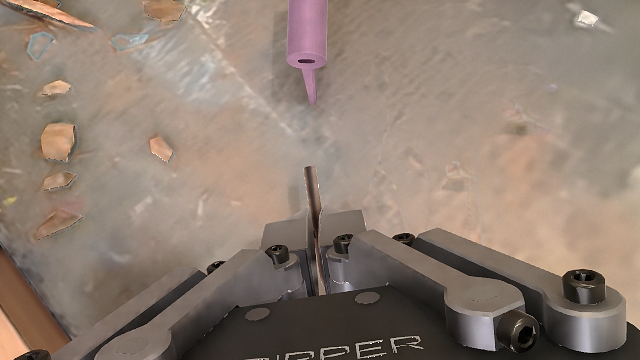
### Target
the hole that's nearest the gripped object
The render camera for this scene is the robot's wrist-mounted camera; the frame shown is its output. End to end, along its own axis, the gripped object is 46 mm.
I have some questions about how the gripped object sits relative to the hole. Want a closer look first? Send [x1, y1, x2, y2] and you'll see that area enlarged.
[230, 0, 490, 260]
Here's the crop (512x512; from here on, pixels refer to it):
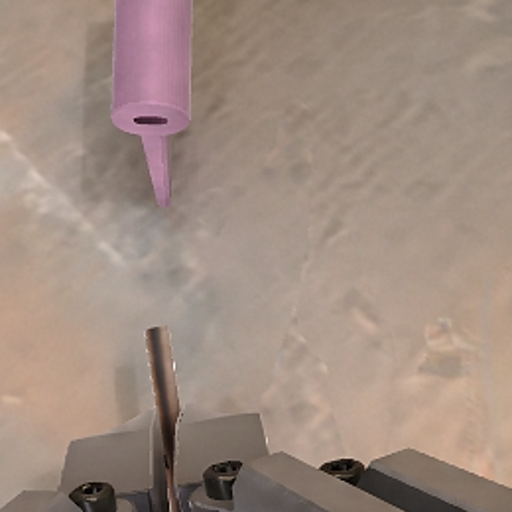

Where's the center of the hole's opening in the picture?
(150, 120)

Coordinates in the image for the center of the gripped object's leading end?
(156, 327)

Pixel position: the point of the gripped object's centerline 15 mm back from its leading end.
(169, 406)

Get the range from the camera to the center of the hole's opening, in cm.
19.2 cm

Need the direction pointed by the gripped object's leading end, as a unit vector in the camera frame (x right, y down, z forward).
[-0.16, -0.97, 0.20]

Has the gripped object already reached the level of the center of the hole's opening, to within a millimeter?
No

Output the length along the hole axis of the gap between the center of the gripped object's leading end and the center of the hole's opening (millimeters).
37.0

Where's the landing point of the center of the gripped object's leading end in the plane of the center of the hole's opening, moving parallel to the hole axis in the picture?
(160, 137)

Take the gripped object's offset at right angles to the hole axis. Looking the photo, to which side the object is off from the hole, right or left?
Right

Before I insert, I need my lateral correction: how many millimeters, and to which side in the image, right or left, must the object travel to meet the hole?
1.9 mm, left

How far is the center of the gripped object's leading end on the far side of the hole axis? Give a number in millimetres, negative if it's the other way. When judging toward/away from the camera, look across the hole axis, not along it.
7.8
